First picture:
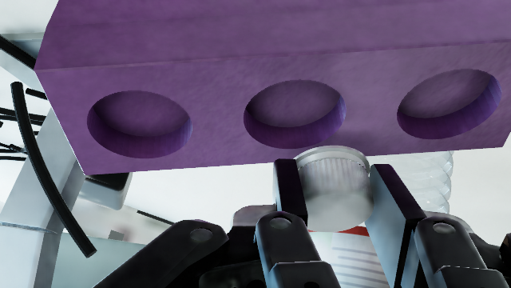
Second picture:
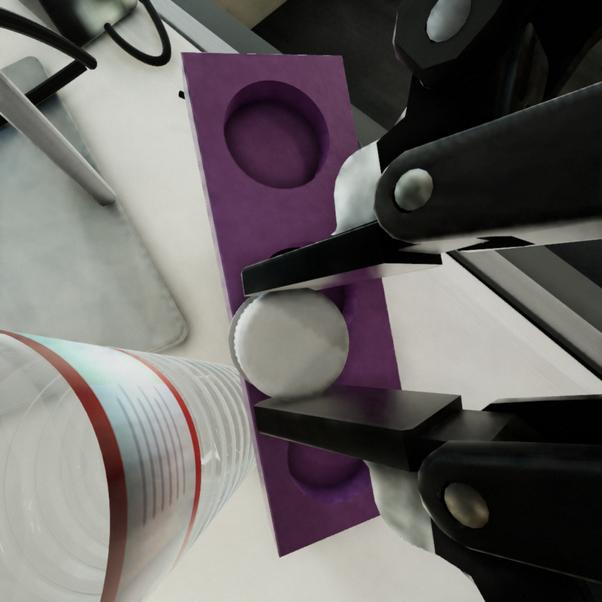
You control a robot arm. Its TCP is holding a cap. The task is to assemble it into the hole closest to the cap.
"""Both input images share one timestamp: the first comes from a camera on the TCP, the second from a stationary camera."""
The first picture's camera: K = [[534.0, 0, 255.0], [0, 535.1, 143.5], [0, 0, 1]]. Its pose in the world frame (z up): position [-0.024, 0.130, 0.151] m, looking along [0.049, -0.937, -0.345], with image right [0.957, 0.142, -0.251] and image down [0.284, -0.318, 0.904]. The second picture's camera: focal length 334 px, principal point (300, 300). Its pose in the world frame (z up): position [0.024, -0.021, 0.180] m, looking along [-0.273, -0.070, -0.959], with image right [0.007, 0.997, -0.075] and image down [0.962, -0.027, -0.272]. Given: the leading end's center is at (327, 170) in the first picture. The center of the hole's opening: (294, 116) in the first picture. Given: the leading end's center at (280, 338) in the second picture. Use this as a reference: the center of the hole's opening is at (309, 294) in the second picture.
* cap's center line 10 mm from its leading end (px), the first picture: (330, 195)
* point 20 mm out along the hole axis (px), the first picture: (301, 167)
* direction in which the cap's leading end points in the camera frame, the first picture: [-0.03, -0.78, 0.62]
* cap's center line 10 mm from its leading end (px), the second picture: (290, 341)
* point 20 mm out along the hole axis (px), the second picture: (333, 291)
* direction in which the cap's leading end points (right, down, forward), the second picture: [-0.27, 0.04, 0.96]
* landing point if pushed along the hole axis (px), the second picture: (271, 335)
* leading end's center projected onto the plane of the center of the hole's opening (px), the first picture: (322, 142)
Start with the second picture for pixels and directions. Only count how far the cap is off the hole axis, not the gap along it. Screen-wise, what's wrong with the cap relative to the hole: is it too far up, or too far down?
It's too far down on the screen.
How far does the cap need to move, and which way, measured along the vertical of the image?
12.2 mm toward the top
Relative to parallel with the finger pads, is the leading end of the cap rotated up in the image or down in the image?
up
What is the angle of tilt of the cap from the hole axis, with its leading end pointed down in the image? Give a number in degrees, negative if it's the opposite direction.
1.4
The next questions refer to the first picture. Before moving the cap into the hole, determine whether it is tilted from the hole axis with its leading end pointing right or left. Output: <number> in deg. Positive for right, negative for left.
1.5
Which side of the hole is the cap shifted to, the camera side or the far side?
The far side, 15.0 mm.
